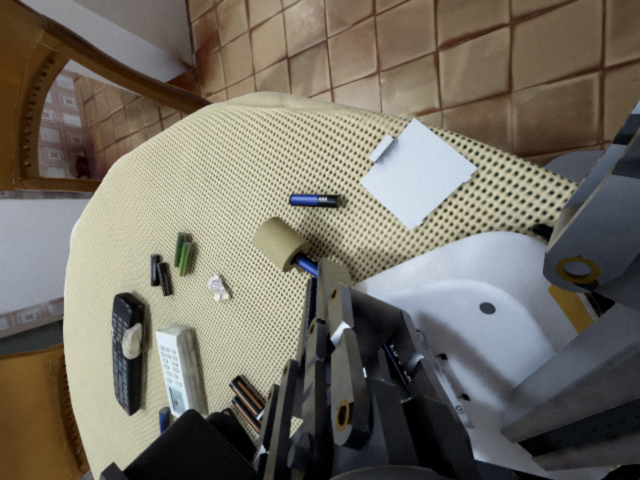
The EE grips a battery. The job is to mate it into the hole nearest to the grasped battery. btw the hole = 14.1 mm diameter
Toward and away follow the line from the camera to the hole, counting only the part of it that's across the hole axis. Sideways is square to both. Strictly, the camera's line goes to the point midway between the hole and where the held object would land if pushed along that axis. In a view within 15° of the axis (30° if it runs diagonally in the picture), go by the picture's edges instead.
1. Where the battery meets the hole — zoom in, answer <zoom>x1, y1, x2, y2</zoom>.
<zoom>260, 200, 360, 300</zoom>
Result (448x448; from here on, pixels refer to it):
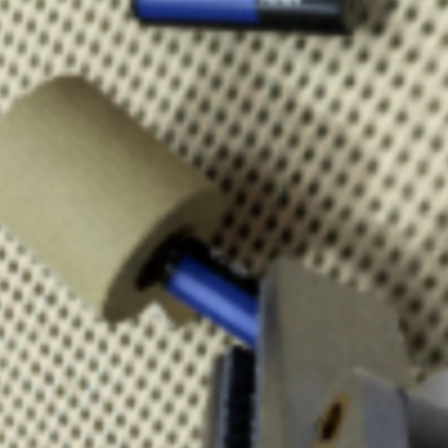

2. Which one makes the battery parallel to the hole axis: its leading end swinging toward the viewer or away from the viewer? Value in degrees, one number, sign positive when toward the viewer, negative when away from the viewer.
-4
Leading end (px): [175, 260]
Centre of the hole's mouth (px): [165, 257]
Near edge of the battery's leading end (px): [170, 254]
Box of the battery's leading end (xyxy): [156, 233, 194, 287]
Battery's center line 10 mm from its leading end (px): [224, 292]
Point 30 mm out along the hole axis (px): [300, 375]
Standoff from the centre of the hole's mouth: 1.6 mm
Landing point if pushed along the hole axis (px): [168, 254]
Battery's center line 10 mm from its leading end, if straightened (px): [219, 298]
